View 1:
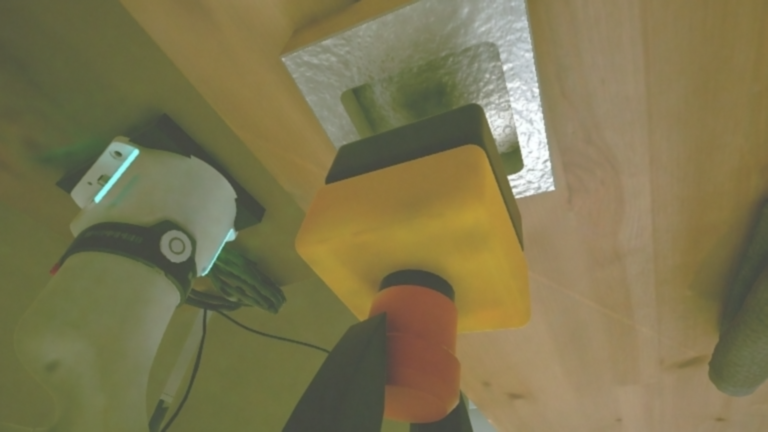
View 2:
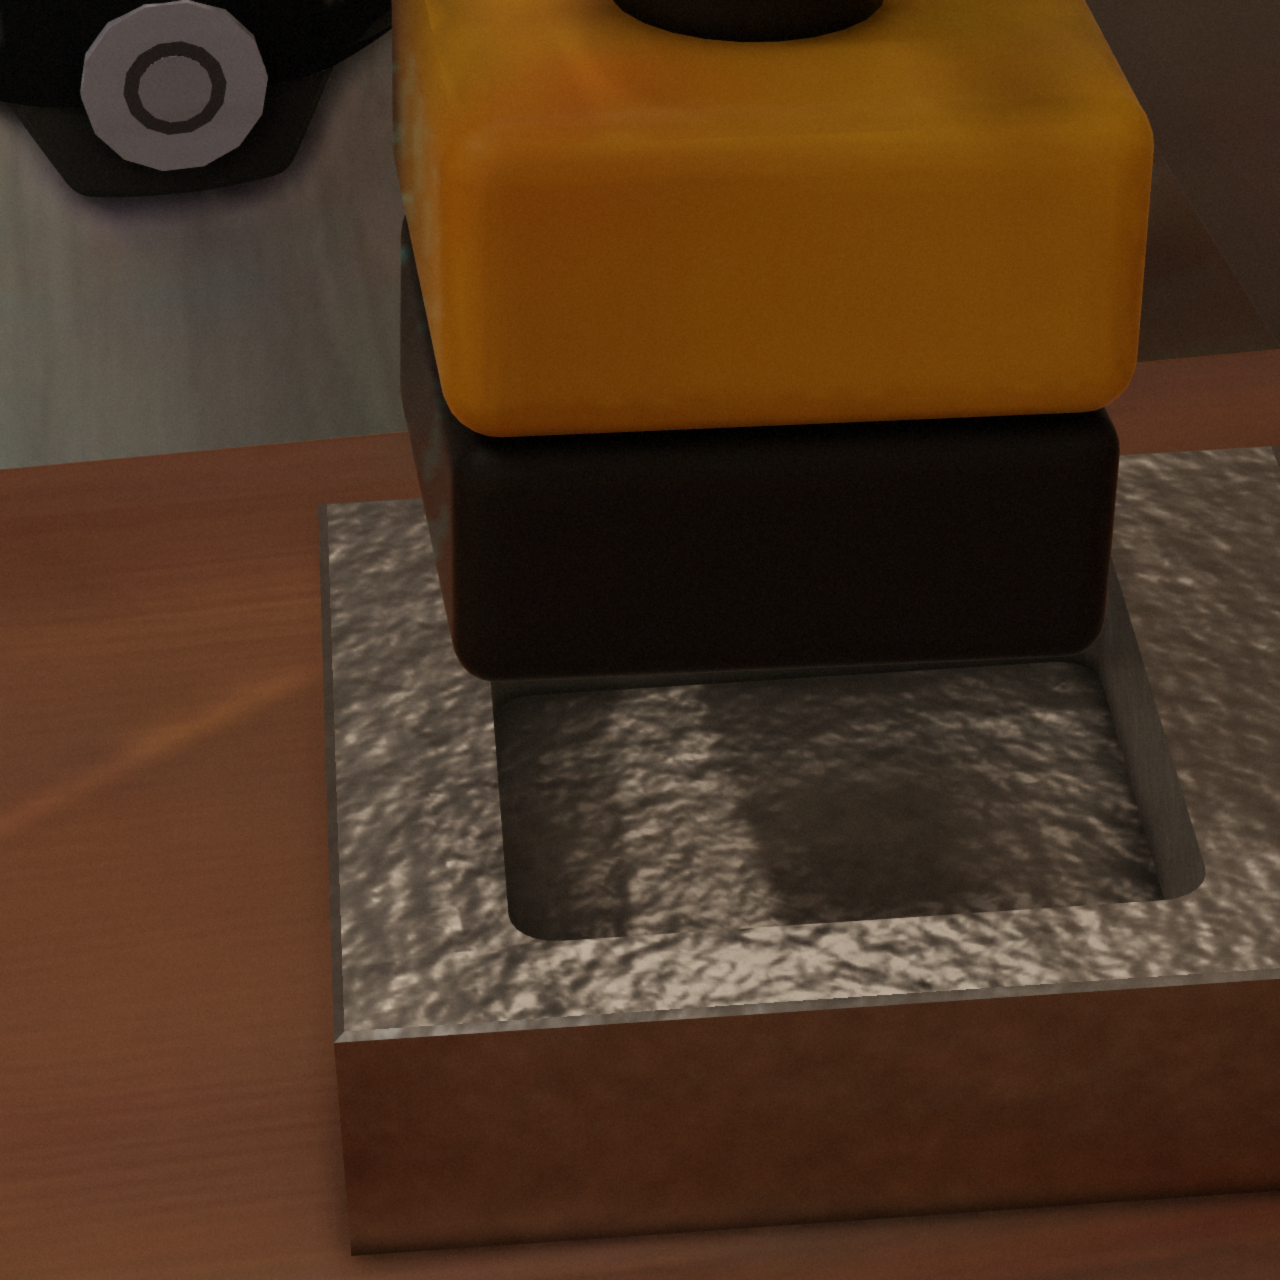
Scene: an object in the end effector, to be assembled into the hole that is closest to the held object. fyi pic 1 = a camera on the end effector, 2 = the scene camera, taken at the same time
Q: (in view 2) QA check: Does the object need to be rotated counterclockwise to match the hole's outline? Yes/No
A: No
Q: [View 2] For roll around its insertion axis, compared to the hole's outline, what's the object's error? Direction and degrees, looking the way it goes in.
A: Counterclockwise 4°
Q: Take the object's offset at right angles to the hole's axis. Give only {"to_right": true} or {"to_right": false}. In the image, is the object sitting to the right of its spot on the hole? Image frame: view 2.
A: {"to_right": false}
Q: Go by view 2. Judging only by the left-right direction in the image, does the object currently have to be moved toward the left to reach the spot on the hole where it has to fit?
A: No
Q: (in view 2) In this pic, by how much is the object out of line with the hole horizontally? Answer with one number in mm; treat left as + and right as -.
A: +10.5 mm
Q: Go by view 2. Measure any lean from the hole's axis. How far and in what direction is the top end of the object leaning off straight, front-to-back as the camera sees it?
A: 5° away from the camera
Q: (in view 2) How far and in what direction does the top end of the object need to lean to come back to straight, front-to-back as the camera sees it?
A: 5° toward the camera
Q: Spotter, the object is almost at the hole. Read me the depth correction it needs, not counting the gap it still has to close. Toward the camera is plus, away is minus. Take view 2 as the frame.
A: +4.3 mm
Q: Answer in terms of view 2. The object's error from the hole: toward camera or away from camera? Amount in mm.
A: Away from camera, 4.3 mm.
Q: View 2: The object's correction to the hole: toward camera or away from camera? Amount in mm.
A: Toward camera, 4.3 mm.
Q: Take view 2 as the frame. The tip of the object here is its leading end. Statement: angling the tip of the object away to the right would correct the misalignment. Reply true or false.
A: true
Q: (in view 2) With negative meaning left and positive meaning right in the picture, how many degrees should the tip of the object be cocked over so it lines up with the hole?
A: 3°
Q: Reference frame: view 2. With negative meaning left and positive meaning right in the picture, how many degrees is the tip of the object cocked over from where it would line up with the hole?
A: -3°
